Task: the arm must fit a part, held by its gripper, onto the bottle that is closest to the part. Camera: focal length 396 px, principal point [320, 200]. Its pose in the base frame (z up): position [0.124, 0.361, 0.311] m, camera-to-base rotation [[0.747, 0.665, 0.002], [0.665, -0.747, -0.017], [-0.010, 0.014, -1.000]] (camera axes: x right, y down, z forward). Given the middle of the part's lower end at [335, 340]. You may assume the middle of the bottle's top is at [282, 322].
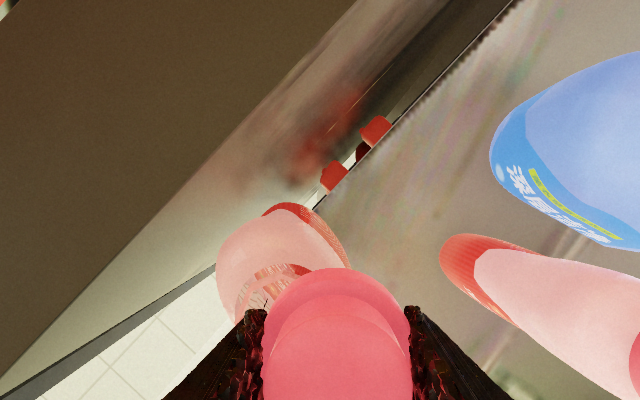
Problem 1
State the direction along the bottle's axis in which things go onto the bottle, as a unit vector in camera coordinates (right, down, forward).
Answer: [0.01, -0.01, 1.00]
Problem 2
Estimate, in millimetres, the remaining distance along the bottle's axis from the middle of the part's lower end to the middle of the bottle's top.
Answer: 26 mm
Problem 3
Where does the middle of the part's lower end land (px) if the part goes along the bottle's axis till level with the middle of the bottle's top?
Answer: [333, 309]
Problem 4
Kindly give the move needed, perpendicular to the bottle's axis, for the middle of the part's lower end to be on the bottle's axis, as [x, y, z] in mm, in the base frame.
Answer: [-9.4, -13.6, 0.0]
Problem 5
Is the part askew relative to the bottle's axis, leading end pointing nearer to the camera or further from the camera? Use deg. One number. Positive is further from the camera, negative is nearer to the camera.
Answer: 1
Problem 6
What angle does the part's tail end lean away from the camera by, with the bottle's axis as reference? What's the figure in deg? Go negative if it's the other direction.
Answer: -1
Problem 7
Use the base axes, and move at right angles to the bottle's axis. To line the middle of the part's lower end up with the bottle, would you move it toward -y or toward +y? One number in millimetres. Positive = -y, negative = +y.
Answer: 14
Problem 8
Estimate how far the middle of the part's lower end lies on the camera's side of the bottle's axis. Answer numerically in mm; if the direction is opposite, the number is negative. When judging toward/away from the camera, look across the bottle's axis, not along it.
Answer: 6
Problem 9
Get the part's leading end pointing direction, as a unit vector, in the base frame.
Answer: [0.03, -0.01, -1.00]
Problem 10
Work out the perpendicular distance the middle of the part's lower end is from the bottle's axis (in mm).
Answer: 17 mm
